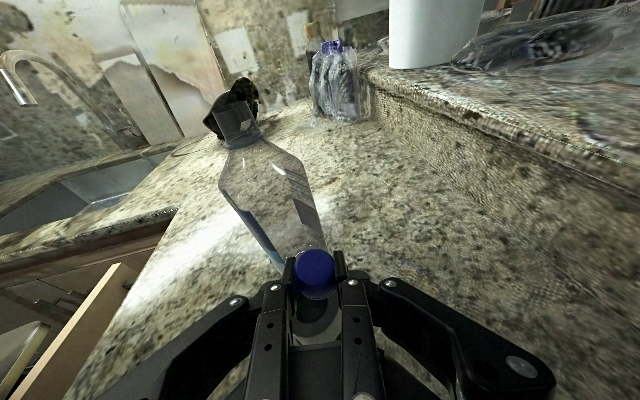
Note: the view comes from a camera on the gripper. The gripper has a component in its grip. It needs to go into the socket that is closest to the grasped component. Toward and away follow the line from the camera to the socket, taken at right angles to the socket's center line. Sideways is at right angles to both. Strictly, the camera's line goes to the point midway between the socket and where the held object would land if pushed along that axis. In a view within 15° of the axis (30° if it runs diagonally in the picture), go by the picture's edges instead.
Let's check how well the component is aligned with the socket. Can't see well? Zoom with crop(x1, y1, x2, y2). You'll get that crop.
crop(260, 230, 400, 370)
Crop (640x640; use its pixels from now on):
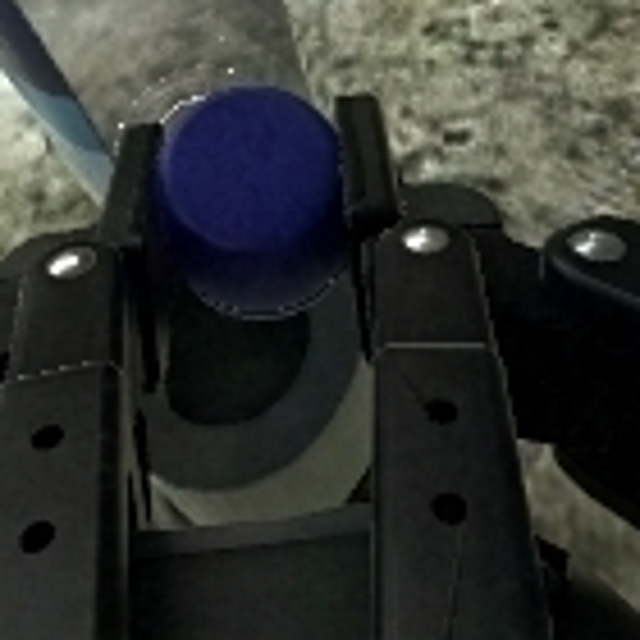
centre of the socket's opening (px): (226,330)
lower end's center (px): (262,224)
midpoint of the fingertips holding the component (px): (257,168)
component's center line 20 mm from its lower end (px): (257,167)
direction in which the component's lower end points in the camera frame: [0.03, 0.71, 0.71]
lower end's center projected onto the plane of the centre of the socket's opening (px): (304,318)

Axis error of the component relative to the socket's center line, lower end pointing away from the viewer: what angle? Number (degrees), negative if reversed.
9

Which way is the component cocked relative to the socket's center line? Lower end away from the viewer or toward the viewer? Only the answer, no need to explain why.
away

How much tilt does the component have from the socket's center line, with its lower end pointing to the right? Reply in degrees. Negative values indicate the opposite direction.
-7
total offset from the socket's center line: 15 mm
